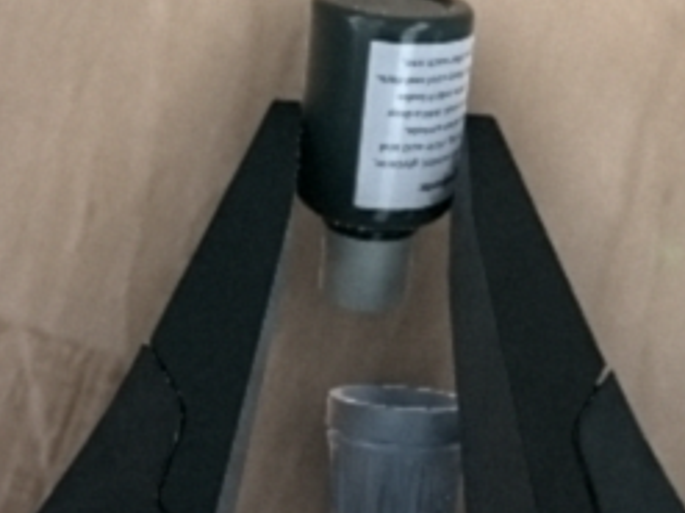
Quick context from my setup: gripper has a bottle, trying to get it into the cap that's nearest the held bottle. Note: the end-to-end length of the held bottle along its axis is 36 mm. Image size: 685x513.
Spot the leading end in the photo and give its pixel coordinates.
(363, 289)

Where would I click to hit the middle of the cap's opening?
(401, 397)

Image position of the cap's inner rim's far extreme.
(400, 387)

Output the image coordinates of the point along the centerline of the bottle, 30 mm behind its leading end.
(388, 49)

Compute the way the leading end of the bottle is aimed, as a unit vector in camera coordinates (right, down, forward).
[-0.10, 0.96, 0.24]

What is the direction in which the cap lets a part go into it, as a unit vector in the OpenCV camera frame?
[-0.08, 0.99, -0.15]

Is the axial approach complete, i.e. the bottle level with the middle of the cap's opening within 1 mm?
No

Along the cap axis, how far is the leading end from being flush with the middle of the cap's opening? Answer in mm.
12.1 mm

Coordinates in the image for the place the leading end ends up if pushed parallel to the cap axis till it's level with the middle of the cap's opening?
(355, 393)

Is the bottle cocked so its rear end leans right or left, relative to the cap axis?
Right

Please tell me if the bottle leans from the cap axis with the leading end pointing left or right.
Left

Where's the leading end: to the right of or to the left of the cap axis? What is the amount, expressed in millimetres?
Left, 5.4 mm

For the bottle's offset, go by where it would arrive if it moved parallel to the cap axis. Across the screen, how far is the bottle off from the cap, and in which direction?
5.4 mm to the left

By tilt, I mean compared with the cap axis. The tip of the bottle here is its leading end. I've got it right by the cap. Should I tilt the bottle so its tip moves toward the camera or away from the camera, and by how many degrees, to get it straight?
Tip toward the camera, 22°

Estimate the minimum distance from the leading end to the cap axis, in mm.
5.4 mm
